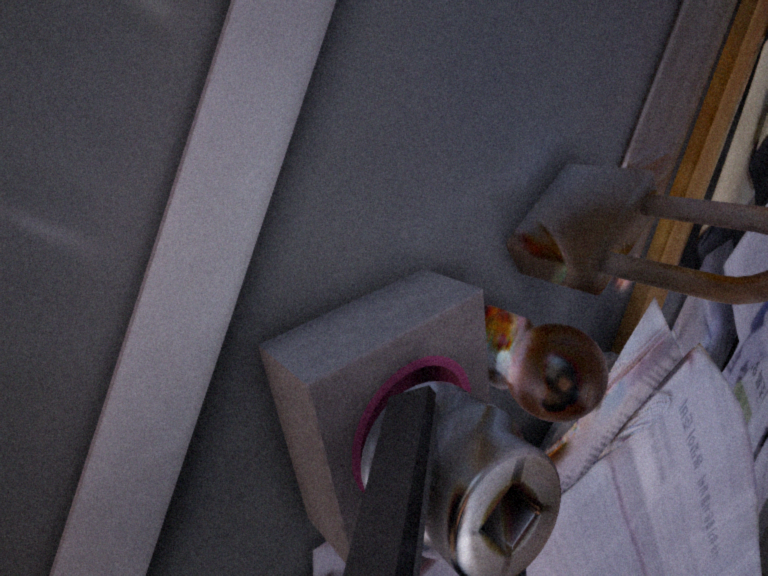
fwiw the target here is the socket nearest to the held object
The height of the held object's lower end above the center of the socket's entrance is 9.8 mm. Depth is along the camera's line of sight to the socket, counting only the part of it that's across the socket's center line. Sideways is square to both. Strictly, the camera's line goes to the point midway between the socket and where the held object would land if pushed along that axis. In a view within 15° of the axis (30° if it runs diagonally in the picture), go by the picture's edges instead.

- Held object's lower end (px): (423, 448)
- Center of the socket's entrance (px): (416, 429)
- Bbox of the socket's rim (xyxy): [360, 365, 464, 492]
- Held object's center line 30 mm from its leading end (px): (489, 501)
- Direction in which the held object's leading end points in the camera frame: [-0.48, -0.16, 0.86]
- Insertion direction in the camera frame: [-0.61, -0.26, 0.75]
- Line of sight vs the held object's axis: 43°
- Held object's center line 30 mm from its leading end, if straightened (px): (501, 506)
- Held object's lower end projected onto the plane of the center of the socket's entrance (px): (402, 432)
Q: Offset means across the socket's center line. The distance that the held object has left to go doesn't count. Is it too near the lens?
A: Yes
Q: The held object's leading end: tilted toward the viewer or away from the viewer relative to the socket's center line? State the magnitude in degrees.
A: Away, 11°
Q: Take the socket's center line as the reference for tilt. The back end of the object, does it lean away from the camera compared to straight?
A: No
